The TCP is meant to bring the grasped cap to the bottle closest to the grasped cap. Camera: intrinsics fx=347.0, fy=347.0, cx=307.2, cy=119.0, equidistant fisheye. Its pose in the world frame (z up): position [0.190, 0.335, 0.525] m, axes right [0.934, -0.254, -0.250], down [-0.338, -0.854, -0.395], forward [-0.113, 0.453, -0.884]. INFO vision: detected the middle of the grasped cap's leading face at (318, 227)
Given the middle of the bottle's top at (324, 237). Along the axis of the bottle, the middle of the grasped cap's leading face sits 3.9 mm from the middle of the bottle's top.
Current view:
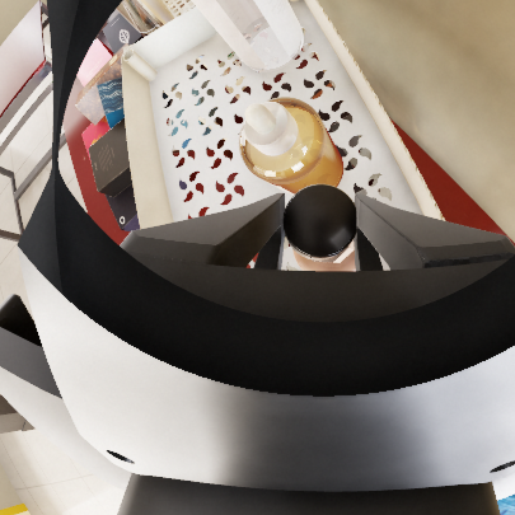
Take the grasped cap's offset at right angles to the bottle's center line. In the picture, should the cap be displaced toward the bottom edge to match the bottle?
Yes

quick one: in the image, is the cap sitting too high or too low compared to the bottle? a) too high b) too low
a

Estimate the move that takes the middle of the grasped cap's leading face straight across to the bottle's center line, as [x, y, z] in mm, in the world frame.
[0.6, -4.0, 0.0]

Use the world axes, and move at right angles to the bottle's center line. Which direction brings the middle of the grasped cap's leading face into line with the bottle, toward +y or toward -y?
-y

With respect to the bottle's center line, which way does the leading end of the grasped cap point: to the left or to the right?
left

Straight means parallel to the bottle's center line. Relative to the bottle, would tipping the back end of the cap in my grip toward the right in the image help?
No

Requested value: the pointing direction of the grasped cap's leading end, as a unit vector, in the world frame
[-0.21, 0.05, -0.98]
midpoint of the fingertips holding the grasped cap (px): (319, 208)
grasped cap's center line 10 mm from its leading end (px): (318, 224)
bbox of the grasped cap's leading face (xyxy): [284, 195, 351, 260]
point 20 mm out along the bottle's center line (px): (312, 232)
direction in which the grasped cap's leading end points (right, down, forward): [0.03, 0.41, 0.91]
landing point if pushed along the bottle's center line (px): (320, 228)
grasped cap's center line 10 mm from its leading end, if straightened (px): (312, 224)
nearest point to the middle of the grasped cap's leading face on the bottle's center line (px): (322, 236)
